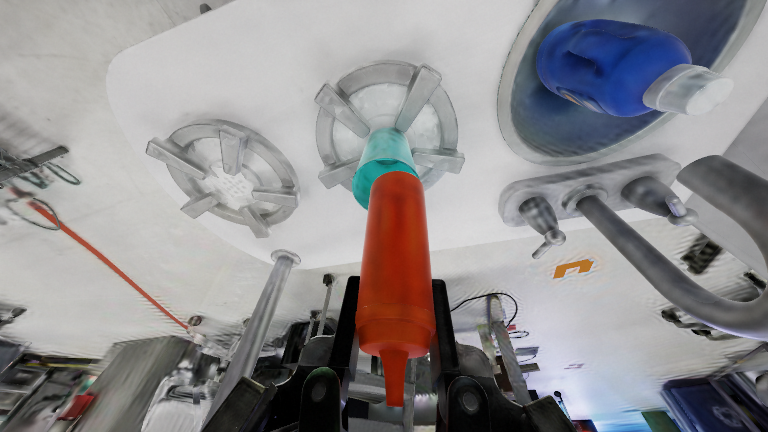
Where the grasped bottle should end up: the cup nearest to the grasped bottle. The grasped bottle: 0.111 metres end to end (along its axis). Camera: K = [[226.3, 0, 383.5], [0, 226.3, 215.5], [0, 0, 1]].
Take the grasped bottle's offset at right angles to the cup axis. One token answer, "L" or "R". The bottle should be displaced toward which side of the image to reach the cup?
L
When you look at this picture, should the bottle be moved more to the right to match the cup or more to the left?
left
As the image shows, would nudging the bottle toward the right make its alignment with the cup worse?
Yes
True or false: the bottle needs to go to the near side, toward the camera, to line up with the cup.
False
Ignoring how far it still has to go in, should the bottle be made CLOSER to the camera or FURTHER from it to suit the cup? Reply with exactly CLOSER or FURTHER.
FURTHER
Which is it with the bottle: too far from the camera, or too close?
Too close to the camera, 3.1 mm.
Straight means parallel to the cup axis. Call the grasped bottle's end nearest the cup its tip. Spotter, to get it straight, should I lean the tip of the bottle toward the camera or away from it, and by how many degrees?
Away from the camera, 4°
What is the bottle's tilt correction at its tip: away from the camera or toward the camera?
The tip needs 4° away from the camera.
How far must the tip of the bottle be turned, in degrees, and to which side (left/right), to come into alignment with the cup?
2 degrees, left
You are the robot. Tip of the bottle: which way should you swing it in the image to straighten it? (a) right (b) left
b
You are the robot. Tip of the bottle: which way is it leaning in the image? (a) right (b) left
a
